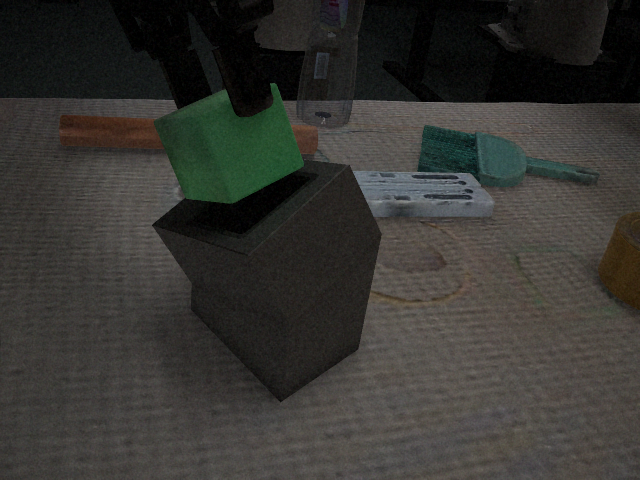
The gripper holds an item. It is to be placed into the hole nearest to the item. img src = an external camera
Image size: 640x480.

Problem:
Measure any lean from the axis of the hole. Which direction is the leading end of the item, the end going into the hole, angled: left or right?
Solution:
left
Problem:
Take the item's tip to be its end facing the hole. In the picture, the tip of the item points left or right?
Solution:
left
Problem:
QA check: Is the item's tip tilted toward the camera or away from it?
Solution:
The tip is tilted 8° toward the camera.
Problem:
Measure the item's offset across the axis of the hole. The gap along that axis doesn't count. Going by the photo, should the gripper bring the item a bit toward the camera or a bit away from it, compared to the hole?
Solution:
A bit toward the camera, 9.6 mm.
